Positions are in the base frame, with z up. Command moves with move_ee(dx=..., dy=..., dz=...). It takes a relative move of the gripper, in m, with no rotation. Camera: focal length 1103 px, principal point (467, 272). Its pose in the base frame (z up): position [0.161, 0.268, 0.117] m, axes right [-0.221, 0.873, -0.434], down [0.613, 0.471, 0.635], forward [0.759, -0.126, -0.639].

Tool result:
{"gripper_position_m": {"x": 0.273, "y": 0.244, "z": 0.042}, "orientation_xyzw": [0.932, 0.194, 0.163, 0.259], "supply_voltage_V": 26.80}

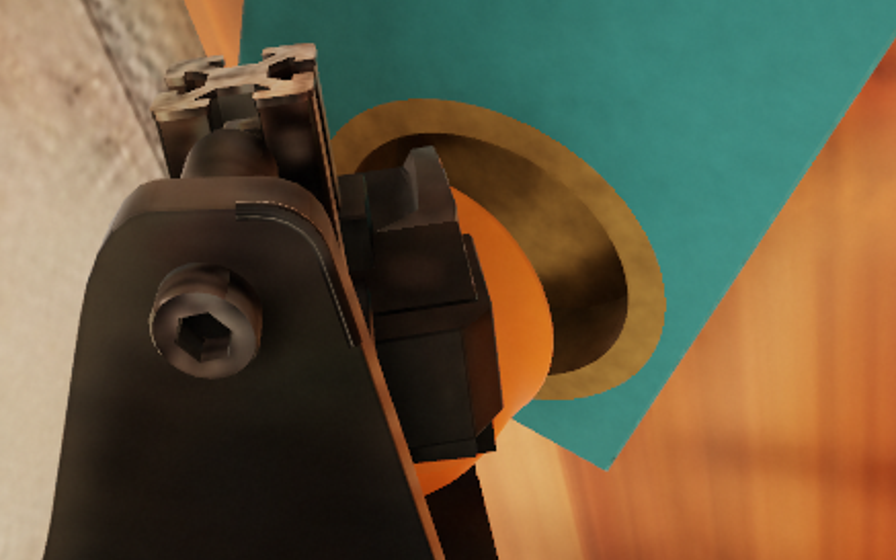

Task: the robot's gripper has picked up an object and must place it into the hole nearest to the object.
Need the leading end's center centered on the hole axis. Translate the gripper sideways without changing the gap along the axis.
move_ee(dx=-0.003, dy=0.003, dz=0.000)

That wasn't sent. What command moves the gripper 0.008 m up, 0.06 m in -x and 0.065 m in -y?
move_ee(dx=-0.060, dy=-0.065, dz=0.008)
